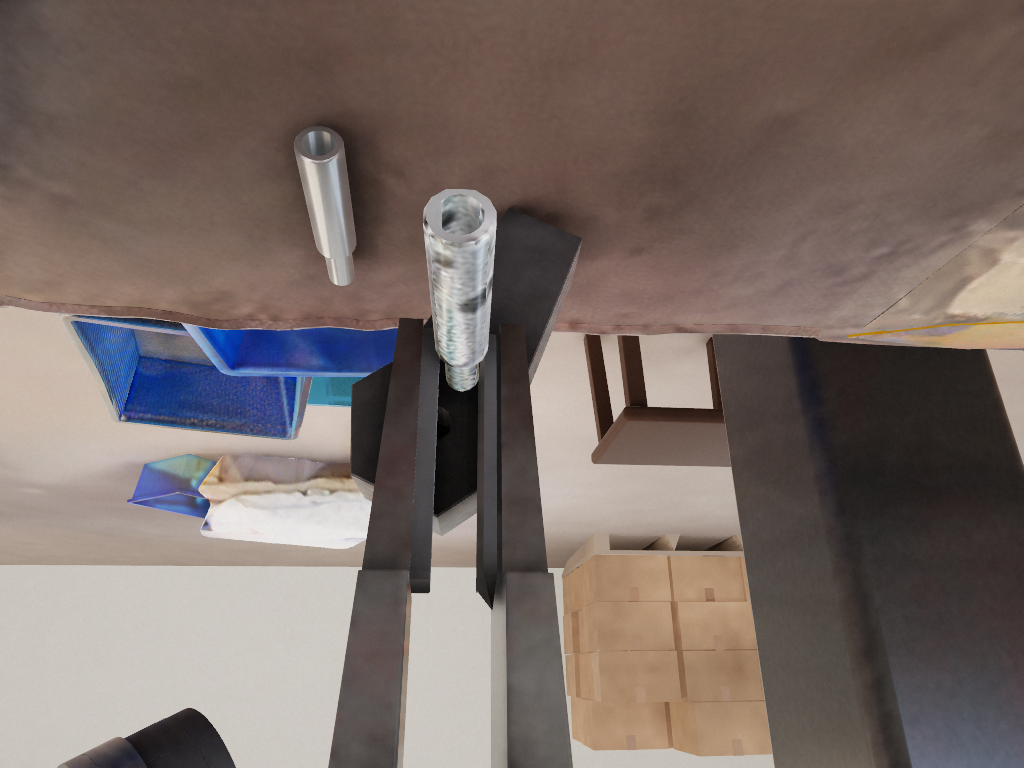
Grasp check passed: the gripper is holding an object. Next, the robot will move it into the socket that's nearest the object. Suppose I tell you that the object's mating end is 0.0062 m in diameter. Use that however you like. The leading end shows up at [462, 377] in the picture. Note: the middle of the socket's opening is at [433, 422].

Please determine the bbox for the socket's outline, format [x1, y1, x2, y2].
[414, 405, 451, 440]
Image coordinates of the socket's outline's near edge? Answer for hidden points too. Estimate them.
[434, 440]
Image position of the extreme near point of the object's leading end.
[464, 392]
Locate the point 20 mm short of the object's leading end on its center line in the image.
[461, 328]
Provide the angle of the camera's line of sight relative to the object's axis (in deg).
23
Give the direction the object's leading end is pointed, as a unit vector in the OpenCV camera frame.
[-0.06, 0.38, 0.92]
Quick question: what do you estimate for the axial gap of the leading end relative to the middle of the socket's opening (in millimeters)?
4.4
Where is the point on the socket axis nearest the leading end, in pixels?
[432, 414]
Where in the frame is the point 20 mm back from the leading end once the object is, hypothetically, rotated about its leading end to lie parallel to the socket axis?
[460, 326]
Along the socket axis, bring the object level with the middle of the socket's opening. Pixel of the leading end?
[462, 386]
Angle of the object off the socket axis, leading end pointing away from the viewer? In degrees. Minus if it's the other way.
+1
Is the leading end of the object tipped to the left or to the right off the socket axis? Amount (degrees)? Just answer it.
1° left
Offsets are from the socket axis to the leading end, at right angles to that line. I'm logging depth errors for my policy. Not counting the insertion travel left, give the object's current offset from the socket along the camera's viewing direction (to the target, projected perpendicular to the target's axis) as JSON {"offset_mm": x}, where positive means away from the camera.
{"offset_mm": 6.8}
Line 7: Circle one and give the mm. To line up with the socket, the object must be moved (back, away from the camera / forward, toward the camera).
Forward, toward the camera, 6.8 mm
